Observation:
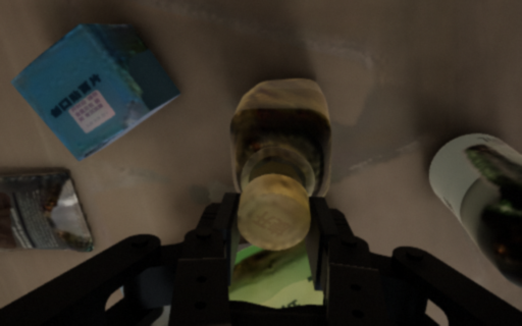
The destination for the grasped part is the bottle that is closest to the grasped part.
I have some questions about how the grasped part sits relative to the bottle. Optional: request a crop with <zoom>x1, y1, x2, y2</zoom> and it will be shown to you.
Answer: <zoom>250, 140, 370, 260</zoom>
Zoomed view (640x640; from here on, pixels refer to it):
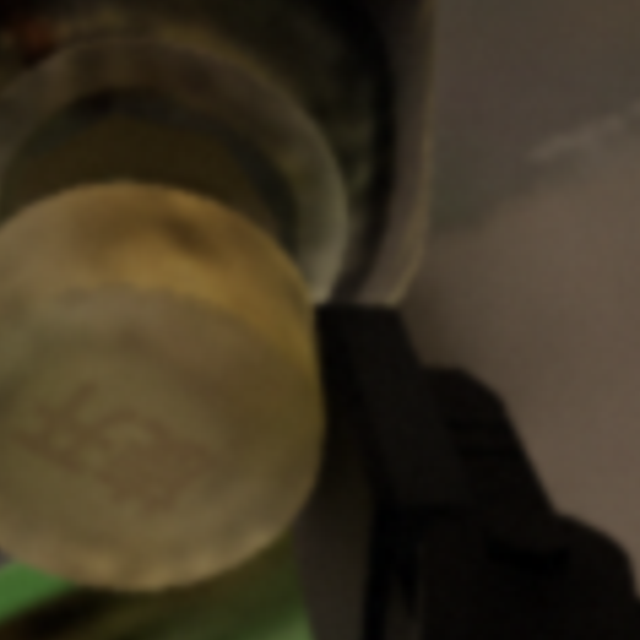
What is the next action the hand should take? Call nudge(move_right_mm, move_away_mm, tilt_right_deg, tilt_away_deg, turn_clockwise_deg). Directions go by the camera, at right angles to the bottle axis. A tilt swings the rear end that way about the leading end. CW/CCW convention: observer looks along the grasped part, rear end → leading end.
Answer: nudge(-0.3, -0.3, -6, -6, 0)
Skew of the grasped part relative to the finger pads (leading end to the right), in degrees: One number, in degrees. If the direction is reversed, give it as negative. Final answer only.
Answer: -1
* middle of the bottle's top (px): (132, 295)
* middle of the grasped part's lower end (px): (130, 335)
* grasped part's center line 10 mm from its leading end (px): (133, 409)
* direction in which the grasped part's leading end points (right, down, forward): [0.01, -0.47, 0.88]
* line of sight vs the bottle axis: 26°
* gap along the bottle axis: 6.6 mm
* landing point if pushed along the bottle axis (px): (135, 299)
